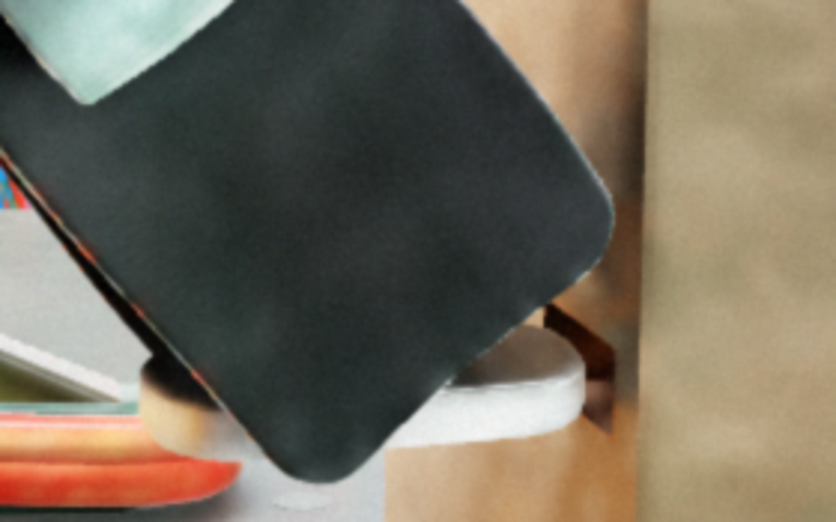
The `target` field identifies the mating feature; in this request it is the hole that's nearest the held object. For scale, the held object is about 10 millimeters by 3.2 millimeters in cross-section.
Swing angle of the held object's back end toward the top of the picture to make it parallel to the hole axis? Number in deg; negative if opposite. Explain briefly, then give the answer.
Leading end at [575, 371]
20 mm back along its center line: [217, 401]
If it were straight, that would be at [217, 396]
The difference has a component of 4.5 px toward the bottom of the picture
At about 18.93 px/mm, that's 4.5 / 18.93 = 0.2 mm
Its back end leans asin(0.2 / 20) = 1° that way, so its leading end points toward the top of the picture
Answer: 1
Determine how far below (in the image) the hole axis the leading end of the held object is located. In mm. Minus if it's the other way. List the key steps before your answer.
Leading end at [575, 371], hole at [577, 366]
Gap along the axis ≈ 2.0 mm
Pushed straight in, it lands at [608, 369]
Its miss has a component of 4.8 px toward the bottom of the picture
Scale that way ≈ 18.1 px/mm
Offset = 4.8 / 18.1 = 0.3 mm
Answer: 0.3
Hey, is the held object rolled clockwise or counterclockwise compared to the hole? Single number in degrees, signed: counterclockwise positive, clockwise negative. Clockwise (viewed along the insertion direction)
-7
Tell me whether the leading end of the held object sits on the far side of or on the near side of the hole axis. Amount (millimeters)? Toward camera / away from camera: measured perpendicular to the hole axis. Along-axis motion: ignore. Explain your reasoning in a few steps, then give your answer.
Leading end at [575, 371], hole at [577, 366]
Gap along the axis ≈ 2.0 mm
Pushed straight in, it lands at [608, 369]
Its miss has a component of 30.8 px to the near side
Scale that way ≈ 5.96 px/mm
Offset = 30.8 / 5.96 = 5.2 mm
Answer: 5.2 mm to the near side
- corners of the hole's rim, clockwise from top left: [544, 296], [615, 348], [612, 438], [542, 382]
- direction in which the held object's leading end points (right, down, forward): [0.94, -0.08, 0.34]
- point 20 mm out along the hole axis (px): [229, 390]
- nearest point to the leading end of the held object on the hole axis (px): [544, 368]
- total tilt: 1 degree
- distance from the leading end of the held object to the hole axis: 5.2 mm
